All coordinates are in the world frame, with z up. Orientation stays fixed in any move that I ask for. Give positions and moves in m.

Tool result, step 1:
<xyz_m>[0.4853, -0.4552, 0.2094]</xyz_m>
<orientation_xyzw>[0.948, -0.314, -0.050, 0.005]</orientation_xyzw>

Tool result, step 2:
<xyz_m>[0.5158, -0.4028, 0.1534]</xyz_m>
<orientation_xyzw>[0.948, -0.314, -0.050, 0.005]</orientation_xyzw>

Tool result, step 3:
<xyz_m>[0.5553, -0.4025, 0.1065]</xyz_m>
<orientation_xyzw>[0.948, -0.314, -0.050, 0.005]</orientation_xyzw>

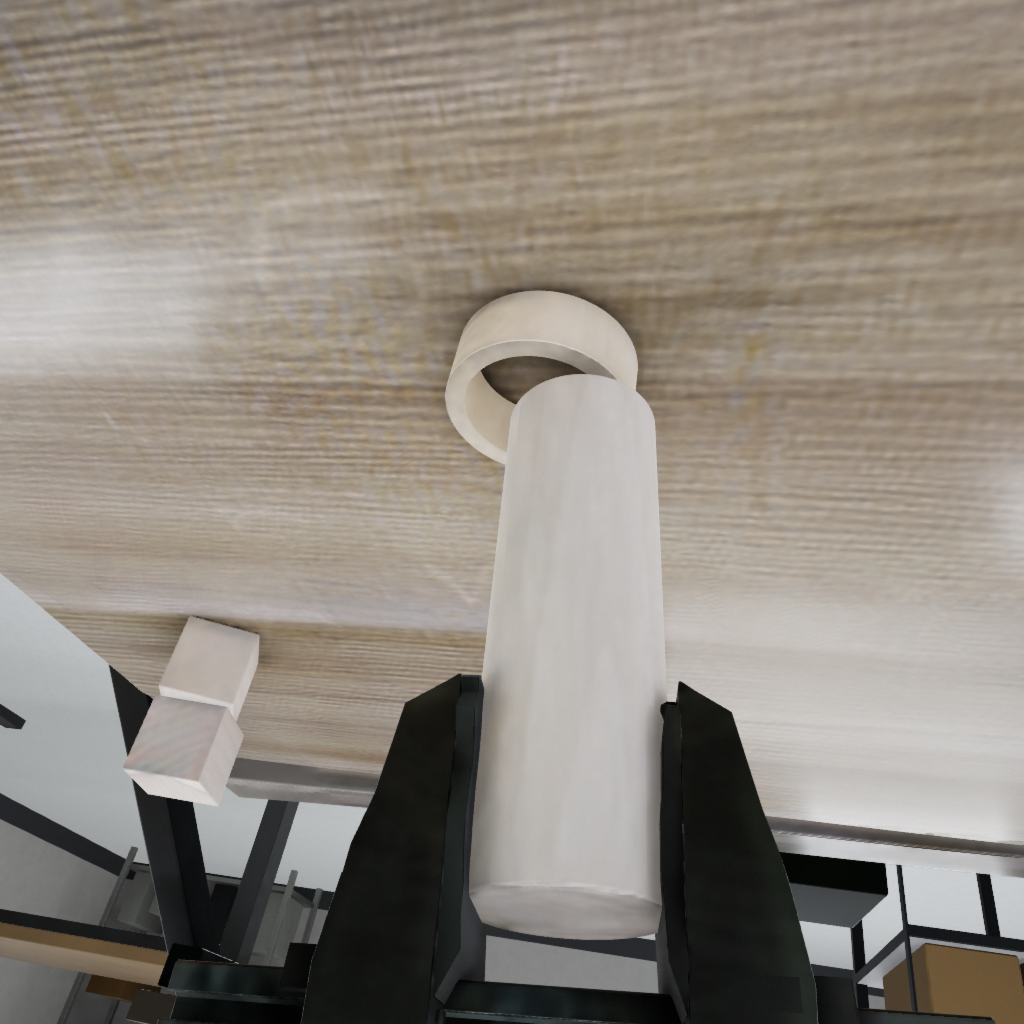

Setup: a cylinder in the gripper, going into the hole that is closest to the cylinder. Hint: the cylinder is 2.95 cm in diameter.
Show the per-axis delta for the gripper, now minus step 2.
[0.0395, 0.0003, -0.0469]
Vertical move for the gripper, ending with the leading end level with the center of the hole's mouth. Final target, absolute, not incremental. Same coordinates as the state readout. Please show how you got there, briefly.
Now at [0.5553, -0.4025, 0.1065]
Move by [0.0000, 0.0000, -0.0075]
x: 0.5553 + 0.0000 = 0.5553
y: -0.4025 + 0.0000 = -0.4025
z: 0.1065 - 0.0075 = 0.0990
Answer: [0.5553, -0.4025, 0.0990]
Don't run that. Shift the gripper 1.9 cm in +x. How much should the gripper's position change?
[0.0190, 0.0000, 0.0000]
